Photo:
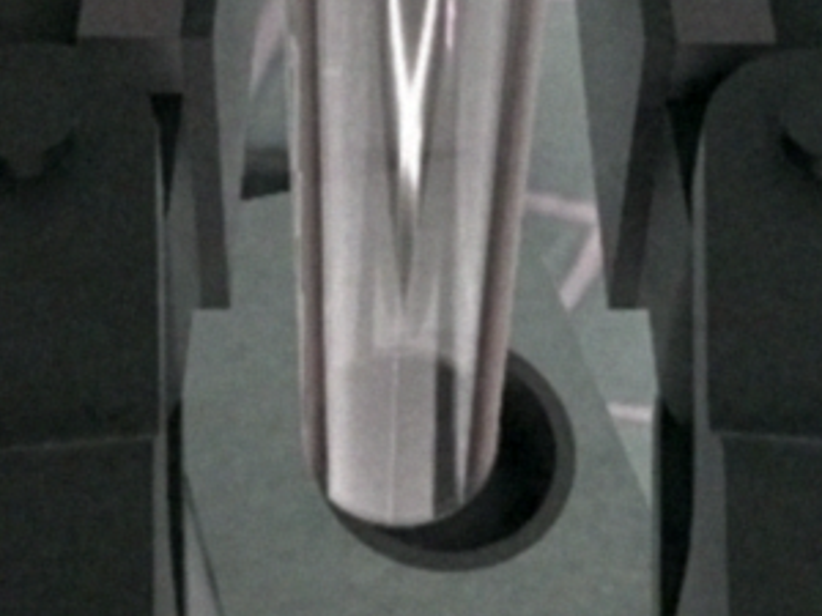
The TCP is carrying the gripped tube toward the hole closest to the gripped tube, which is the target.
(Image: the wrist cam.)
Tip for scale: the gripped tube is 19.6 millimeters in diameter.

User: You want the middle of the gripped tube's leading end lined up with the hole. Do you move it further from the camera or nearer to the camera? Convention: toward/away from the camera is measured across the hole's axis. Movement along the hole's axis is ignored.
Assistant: Further
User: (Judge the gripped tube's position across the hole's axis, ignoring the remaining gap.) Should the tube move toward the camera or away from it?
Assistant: away
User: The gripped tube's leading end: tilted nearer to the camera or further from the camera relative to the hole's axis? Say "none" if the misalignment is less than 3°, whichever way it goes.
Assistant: Further
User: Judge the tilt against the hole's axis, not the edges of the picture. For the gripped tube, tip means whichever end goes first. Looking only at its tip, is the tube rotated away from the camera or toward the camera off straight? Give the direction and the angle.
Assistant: Away from the camera, 5°
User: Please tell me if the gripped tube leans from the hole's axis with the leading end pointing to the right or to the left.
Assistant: Right
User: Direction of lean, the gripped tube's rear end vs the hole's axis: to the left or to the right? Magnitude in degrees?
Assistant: 5° left
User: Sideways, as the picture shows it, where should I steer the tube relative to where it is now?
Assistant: Further right
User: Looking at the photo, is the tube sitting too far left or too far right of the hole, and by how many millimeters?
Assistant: Too far left, 5 mm
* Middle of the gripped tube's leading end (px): [399, 435]
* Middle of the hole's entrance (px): [444, 445]
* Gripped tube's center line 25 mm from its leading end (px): [403, 310]
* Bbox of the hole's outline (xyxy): [330, 346, 555, 552]
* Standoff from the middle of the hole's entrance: 3 mm
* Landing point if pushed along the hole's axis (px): [396, 448]
